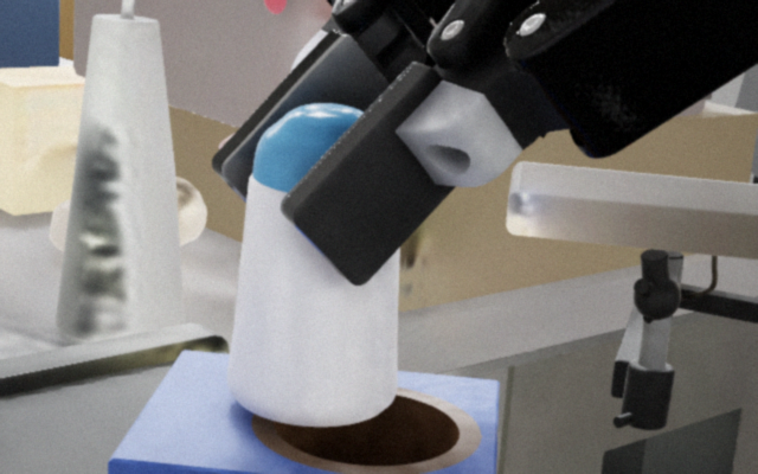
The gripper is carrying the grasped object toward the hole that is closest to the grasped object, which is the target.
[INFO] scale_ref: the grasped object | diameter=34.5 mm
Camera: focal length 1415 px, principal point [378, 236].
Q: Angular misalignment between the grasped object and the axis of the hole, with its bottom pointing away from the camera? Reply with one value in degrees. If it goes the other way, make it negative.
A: +1.3
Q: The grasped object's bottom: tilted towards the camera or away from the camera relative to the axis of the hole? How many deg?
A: 1.3° away
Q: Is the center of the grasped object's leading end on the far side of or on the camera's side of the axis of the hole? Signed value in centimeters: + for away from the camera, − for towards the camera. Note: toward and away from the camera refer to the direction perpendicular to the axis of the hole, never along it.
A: +0.9
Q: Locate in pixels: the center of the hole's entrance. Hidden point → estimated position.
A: [366, 426]
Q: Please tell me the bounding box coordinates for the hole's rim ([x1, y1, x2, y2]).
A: [274, 390, 459, 465]
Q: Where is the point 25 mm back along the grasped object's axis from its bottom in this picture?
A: [319, 280]
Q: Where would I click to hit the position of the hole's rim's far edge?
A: [367, 391]
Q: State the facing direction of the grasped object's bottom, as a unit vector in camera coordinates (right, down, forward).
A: [-0.08, 0.95, 0.29]
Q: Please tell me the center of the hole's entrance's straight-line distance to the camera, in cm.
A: 28.2 cm
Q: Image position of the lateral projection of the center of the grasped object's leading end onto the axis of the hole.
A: [367, 416]
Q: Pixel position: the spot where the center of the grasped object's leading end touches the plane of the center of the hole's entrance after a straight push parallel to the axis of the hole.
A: [310, 405]
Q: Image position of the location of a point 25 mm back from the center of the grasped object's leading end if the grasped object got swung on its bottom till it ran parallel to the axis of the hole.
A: [318, 279]
